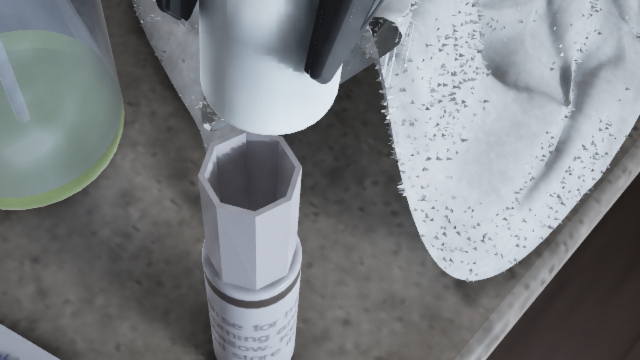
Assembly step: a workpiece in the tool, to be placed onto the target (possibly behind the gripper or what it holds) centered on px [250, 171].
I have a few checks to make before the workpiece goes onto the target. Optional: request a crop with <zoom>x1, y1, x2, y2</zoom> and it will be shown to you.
<zoom>80, 0, 410, 330</zoom>
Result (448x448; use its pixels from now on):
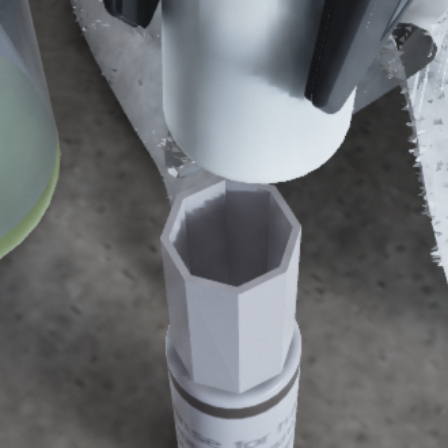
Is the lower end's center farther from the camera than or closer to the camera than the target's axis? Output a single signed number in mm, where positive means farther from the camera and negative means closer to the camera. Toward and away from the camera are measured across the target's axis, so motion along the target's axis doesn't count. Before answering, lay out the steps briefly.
Lower end at (257, 114), target at (231, 232)
Gap along the axis ≈ 26.3 mm
Pushed straight on, it lands at (256, 199)
Its miss has a component of 32.5 px farther from the camera
Scale that way ≈ 4.87 px/mm
Offset = 32.5 / 4.87 = 6.7 mm
Answer: 6.7
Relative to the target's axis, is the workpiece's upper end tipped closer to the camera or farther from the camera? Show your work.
Lower end at (257, 114)
20 mm back along its center line: (263, 29)
If it were straight, that would be at (257, 36)
The difference has a component of 7.7 px farther from the camera
At about 5.37 px/mm, that's 7.7 / 5.37 = 1.4 mm
Its upper end leans asin(1.4 / 20) = 4° that way, so its lower end points closer to the camera
Answer: farther
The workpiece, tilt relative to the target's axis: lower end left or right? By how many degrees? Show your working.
Lower end at (257, 114)
20 mm back along its center line: (263, 29)
If it were straight, that would be at (257, 36)
The difference has a component of 5.8 px right
At about 6.78 px/mm, that's 5.8 / 6.78 = 0.9 mm
Its upper end leans asin(0.9 / 20) = 3° that way, so its lower end points left
Answer: left, 3°
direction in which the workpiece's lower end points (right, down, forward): [-0.09, 0.55, 0.83]
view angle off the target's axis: 30°
